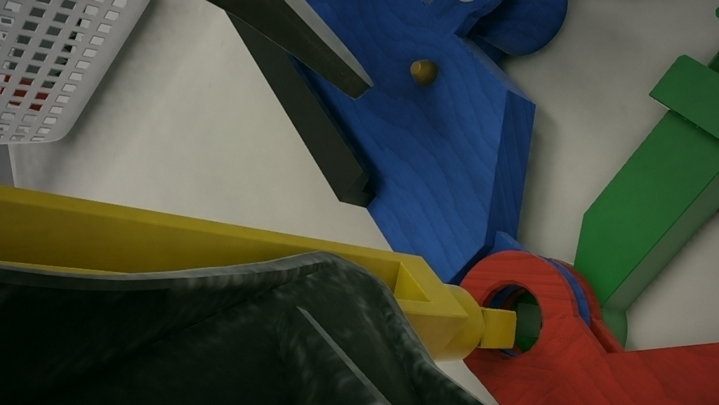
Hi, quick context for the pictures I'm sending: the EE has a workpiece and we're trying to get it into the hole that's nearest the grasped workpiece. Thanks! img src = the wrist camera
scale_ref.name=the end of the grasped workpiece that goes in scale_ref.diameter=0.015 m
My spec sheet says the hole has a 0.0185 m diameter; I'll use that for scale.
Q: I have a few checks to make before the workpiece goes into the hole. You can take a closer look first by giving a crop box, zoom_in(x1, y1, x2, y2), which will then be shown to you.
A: zoom_in(390, 195, 600, 405)
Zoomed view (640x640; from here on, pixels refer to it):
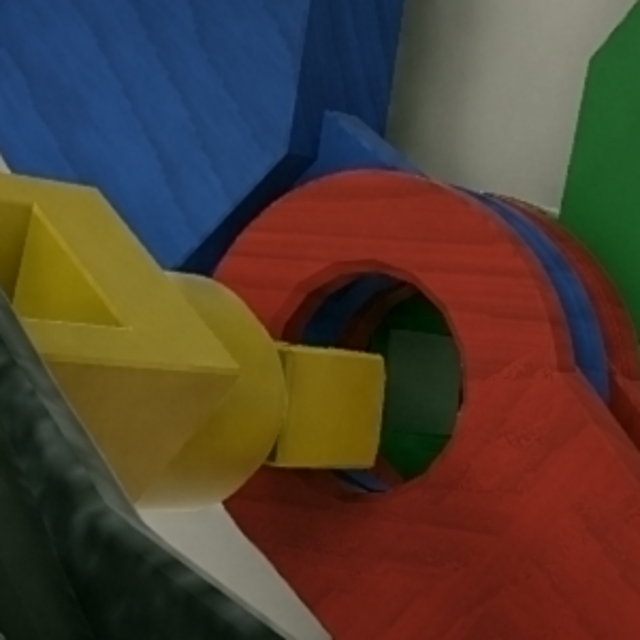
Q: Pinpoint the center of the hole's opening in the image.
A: (358, 380)
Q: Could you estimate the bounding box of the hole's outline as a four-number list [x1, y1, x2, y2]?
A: [264, 266, 460, 496]
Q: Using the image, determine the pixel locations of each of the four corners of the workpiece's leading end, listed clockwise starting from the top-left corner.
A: (257, 345), (394, 365), (385, 458), (248, 433)
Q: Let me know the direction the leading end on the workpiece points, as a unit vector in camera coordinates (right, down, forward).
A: [0.70, 0.16, 0.70]
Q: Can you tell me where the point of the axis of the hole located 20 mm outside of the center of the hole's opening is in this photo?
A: (219, 366)
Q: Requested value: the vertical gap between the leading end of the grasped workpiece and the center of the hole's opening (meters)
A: 0.0031 m
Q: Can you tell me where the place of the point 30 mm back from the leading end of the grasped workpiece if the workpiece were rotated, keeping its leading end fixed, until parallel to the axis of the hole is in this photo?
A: (93, 381)
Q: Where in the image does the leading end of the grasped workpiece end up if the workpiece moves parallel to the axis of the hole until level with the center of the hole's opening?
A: (339, 402)
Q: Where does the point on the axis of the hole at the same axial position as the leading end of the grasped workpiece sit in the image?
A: (339, 378)
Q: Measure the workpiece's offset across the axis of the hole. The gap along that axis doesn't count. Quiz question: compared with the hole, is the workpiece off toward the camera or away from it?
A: Away from it
